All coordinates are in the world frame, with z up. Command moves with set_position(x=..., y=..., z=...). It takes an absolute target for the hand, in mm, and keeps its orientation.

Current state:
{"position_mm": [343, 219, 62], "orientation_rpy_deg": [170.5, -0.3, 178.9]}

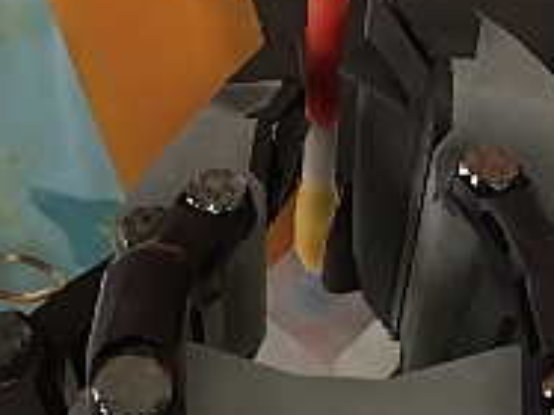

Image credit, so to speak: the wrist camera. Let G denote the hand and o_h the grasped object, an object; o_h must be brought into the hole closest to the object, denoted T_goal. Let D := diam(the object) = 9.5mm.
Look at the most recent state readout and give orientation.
[170.5, -0.3, 178.9]
